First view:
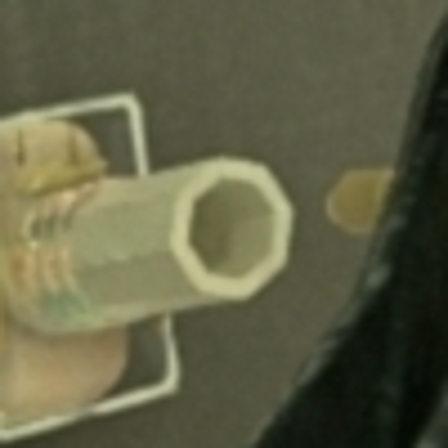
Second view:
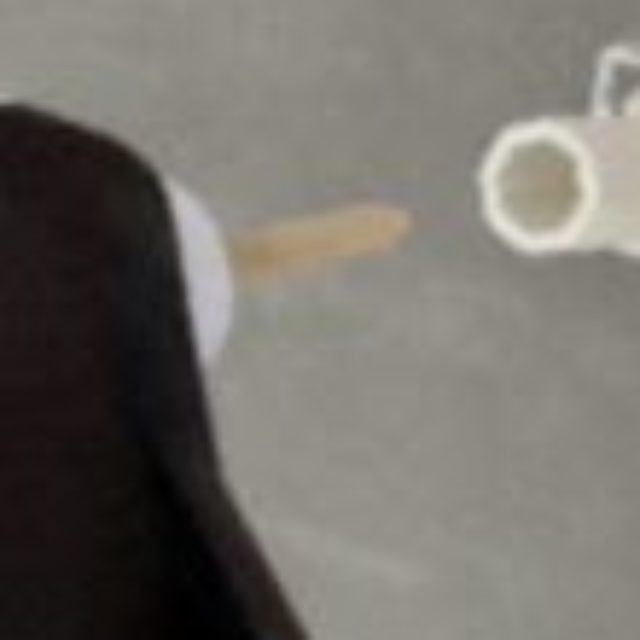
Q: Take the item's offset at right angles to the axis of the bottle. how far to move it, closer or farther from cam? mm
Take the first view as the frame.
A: farther, 2.0 mm

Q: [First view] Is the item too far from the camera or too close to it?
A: Too close to the camera, by 2.0 mm.

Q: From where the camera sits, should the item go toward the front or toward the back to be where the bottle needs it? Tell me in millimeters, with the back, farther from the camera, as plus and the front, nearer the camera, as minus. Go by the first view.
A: +2.0 mm

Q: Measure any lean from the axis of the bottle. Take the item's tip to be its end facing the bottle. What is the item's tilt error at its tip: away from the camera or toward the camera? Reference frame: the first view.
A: The tip is off by 6° away from the camera.

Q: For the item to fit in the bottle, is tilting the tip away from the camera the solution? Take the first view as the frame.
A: No

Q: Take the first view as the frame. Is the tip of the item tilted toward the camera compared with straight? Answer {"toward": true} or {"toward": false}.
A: {"toward": false}
